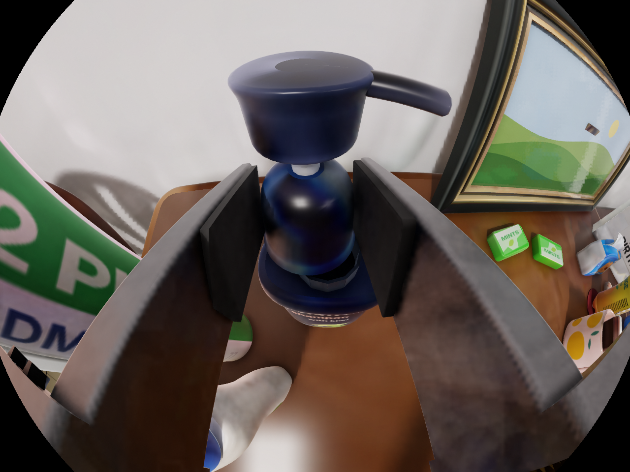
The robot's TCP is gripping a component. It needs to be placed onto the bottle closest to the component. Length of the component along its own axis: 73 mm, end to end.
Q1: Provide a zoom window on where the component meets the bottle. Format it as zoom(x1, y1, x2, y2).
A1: zoom(140, 40, 480, 380)
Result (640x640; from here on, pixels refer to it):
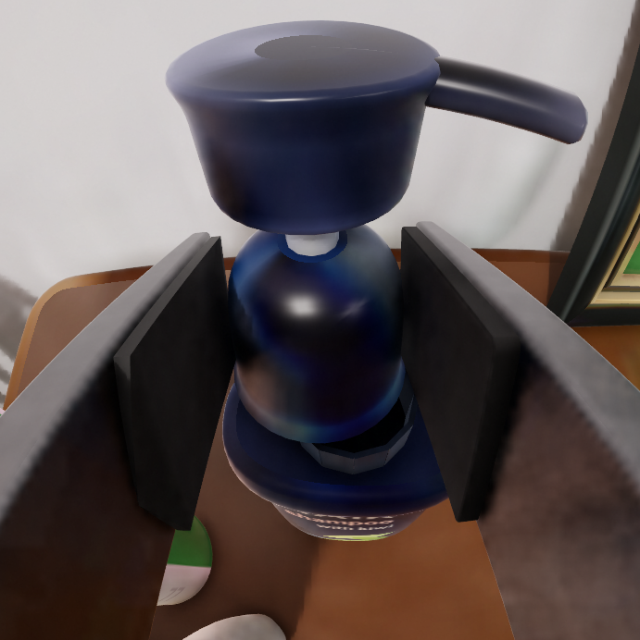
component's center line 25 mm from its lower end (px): (315,293)
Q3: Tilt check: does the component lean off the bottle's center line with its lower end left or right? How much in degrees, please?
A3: 1.6 degrees left
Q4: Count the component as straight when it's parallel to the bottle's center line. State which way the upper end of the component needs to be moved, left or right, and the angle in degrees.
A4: Left, 1.6 degrees
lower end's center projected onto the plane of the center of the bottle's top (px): (319,368)
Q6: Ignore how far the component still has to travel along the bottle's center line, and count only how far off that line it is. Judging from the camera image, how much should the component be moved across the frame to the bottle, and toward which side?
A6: 7.9 mm toward the right
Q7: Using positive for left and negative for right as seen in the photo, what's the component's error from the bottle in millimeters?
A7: +7.9 mm
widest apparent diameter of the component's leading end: 171 px
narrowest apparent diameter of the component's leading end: 145 px
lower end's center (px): (319,362)
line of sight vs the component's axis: 32.5 degrees
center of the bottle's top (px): (353,393)
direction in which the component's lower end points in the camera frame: [0.01, 0.52, 0.85]
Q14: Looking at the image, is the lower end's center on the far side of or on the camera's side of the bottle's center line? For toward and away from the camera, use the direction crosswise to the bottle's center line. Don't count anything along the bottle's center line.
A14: far side
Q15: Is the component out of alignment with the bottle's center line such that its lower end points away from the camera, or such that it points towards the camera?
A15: towards
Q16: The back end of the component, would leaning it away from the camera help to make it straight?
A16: No
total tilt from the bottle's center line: 5.6 degrees
